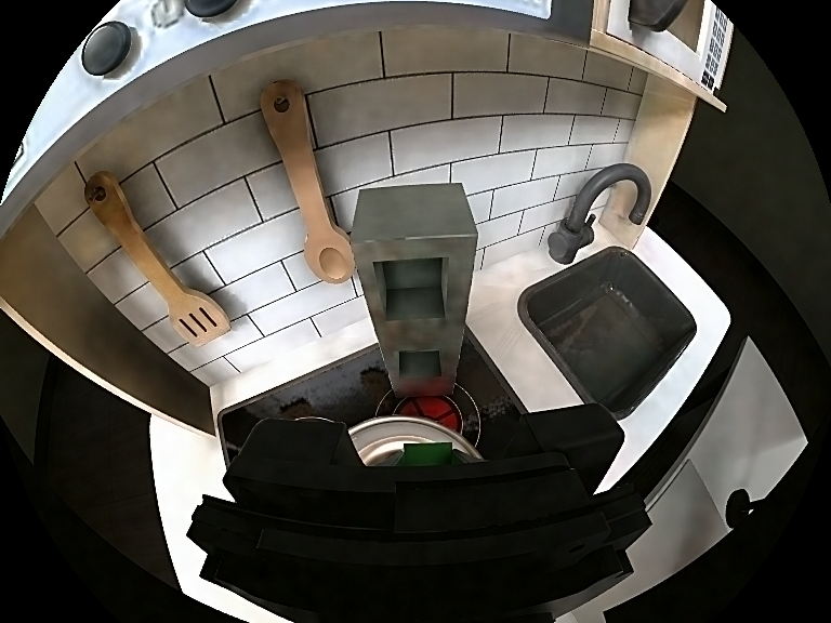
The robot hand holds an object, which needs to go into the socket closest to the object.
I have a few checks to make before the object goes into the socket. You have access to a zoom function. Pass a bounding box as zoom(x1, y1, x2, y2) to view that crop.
zoom(310, 320, 490, 500)
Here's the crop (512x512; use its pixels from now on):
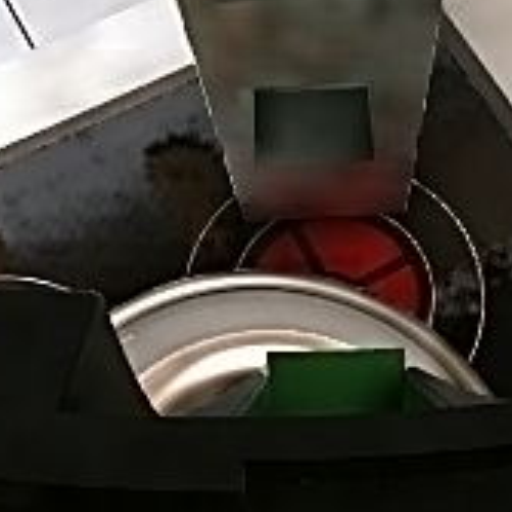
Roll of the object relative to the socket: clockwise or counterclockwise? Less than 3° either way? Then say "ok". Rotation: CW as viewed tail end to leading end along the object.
clockwise
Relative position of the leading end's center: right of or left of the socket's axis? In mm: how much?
right, 0.2 mm
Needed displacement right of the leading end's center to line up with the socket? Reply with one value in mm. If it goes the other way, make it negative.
-0.2
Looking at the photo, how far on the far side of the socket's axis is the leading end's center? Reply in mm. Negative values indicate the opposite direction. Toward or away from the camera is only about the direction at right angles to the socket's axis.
-0.1
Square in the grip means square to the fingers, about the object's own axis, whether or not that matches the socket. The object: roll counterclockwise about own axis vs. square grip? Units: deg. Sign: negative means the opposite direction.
-7
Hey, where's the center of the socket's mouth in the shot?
[311, 128]
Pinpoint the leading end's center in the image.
[325, 364]
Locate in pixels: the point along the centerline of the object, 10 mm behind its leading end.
[326, 409]
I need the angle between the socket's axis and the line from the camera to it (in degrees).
64°
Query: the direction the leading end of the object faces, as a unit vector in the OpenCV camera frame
[-0.03, -0.82, 0.57]
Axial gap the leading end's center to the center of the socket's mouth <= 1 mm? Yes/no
no
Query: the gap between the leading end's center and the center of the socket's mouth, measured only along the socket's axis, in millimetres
57.1 mm
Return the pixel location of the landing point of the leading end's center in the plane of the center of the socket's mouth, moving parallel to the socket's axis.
[312, 128]
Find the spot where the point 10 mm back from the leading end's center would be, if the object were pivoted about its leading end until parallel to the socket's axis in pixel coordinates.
[327, 409]
